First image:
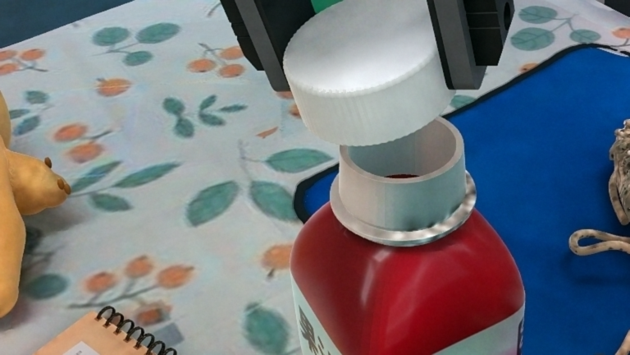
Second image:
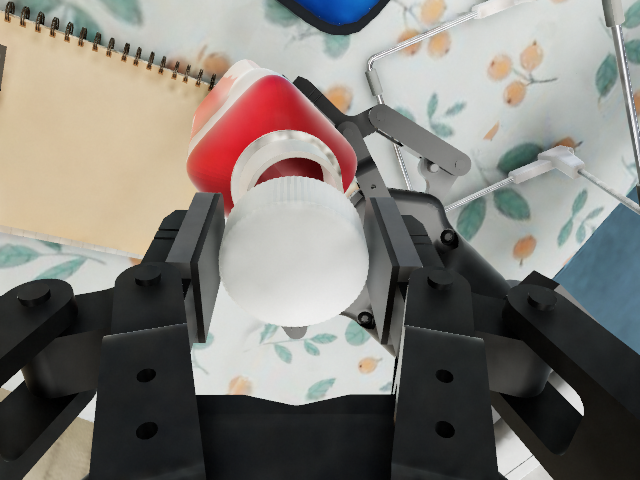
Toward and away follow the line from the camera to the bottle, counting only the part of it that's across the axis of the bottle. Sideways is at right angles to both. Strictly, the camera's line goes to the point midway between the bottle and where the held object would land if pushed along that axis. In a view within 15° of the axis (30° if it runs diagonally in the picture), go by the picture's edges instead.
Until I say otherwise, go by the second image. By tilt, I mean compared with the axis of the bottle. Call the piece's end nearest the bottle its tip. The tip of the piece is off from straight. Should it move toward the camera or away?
away

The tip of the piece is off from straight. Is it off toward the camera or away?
toward

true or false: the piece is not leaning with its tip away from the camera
true

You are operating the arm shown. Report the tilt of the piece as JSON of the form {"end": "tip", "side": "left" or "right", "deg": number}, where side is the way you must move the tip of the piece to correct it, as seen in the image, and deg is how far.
{"end": "tip", "side": "left", "deg": 13}

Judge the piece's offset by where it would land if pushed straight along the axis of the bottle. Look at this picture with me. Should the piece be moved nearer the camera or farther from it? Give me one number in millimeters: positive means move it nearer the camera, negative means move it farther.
+2.9 mm

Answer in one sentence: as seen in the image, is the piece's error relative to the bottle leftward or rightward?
Its error is leftward.

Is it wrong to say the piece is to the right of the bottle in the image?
Yes
